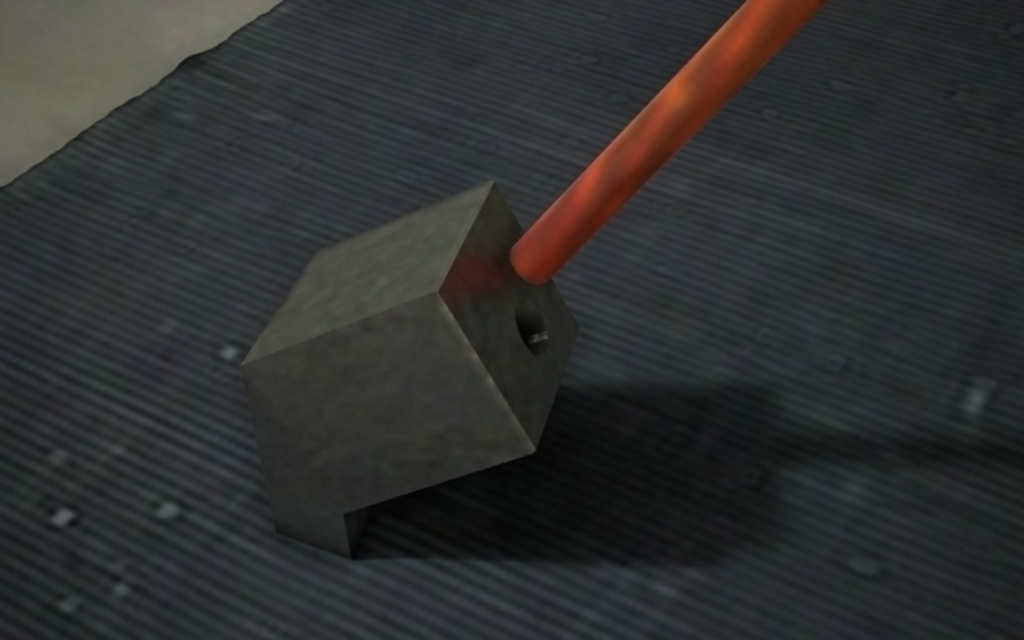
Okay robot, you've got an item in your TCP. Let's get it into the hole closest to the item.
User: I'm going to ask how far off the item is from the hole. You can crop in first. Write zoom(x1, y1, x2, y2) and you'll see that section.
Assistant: zoom(460, 150, 710, 400)
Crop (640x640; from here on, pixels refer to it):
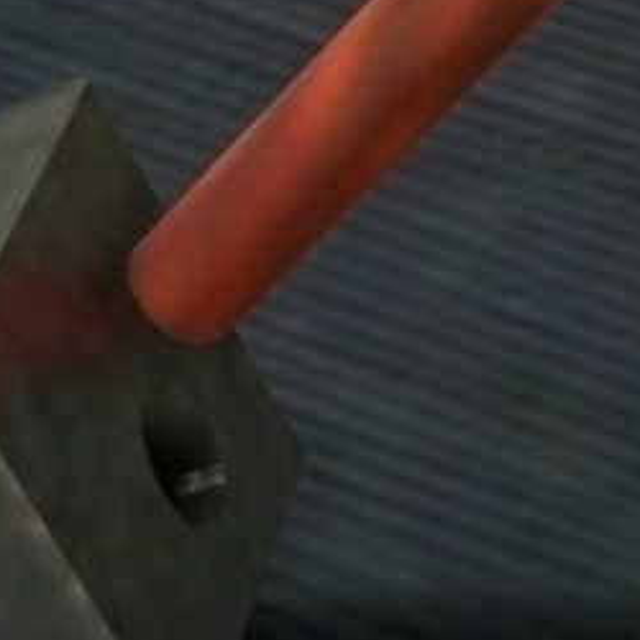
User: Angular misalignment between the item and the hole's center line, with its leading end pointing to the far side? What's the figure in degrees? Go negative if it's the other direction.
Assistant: 18
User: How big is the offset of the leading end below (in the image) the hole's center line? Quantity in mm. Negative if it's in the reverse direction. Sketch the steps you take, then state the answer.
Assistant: Leading end at [177, 293], hole at [183, 452]
Gap along the axis ≈ 3.9 mm
Pushed straight in, it lands at [130, 311]
Its miss has a component of 150.9 px toward the top of the picture
Scale that way ≈ 14.47 px/mm
Offset = 150.9 / 14.47 = 10.4 mm
So: -10.4
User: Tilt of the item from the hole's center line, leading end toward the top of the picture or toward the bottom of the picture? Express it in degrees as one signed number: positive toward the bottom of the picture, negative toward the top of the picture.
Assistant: 19
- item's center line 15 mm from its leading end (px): [299, 168]
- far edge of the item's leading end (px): [213, 274]
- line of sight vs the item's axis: 51 degrees
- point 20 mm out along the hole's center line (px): [437, 361]
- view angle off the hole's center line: 65 degrees
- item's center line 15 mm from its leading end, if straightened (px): [368, 221]
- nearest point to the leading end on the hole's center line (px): [231, 435]
